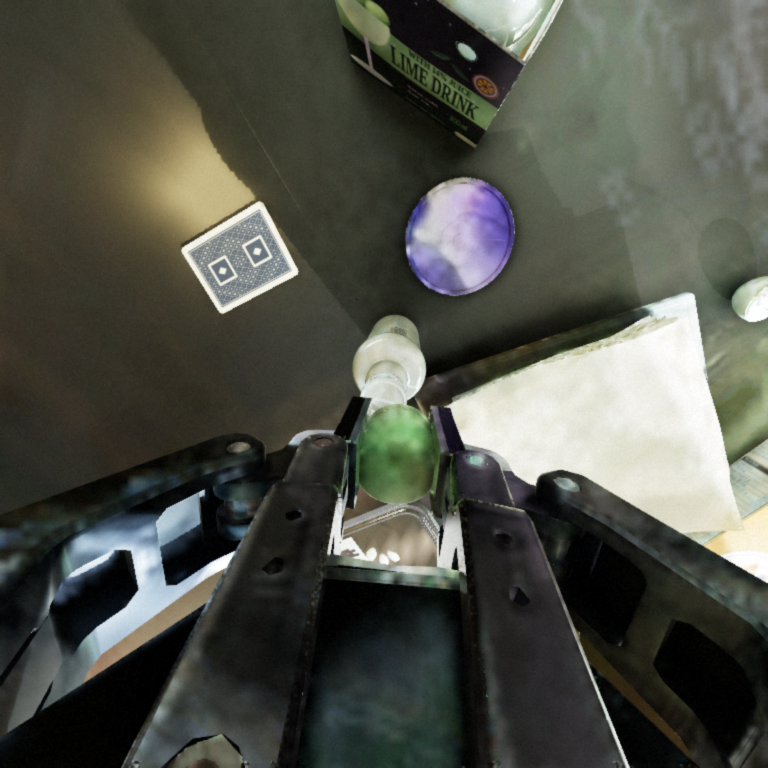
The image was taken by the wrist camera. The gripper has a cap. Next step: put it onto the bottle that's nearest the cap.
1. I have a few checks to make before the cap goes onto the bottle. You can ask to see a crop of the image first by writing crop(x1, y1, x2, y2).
crop(310, 330, 480, 500)
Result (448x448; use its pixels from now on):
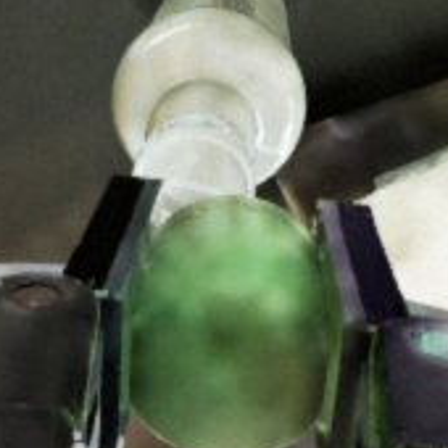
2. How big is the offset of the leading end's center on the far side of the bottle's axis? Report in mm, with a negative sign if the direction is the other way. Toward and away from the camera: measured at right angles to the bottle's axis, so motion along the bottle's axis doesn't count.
-9.4
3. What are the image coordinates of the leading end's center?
[233, 271]
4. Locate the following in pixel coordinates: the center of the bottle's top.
[184, 231]
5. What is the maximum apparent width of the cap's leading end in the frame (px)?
178 px
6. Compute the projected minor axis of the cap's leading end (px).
147 px
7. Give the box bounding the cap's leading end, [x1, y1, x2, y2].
[145, 194, 323, 341]
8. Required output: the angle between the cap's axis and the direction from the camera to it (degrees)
35.0 degrees
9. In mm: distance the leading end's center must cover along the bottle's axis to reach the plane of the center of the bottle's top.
27.3 mm
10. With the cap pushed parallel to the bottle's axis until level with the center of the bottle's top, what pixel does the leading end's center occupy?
[238, 189]
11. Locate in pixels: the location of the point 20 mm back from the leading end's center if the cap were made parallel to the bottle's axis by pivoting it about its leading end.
[227, 358]
